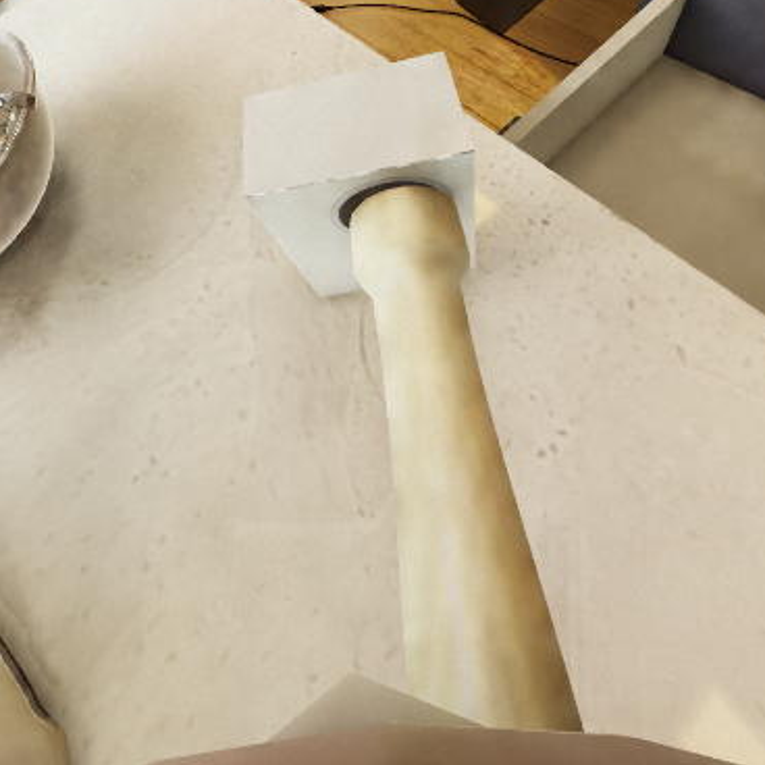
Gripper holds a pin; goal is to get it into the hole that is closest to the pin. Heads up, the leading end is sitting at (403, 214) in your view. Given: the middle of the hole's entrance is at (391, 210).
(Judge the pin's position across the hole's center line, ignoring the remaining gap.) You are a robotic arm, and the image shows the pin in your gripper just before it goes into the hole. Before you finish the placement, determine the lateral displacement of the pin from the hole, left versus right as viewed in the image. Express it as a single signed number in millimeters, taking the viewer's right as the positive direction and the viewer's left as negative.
+4 mm
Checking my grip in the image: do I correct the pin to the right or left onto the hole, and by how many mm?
Left, 4 mm
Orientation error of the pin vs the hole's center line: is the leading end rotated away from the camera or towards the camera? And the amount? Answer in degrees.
Away, 5°
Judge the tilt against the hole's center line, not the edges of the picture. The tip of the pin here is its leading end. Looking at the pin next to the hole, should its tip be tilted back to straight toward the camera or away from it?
Its tip should be tilted back toward the camera.
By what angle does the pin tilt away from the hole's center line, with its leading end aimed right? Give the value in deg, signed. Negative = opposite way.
1
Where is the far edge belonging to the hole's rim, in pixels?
(396, 233)
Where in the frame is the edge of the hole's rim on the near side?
(386, 182)
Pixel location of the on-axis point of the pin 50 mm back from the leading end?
(428, 355)
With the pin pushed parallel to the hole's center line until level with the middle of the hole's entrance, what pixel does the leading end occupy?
(401, 205)
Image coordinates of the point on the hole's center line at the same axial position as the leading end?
(393, 219)
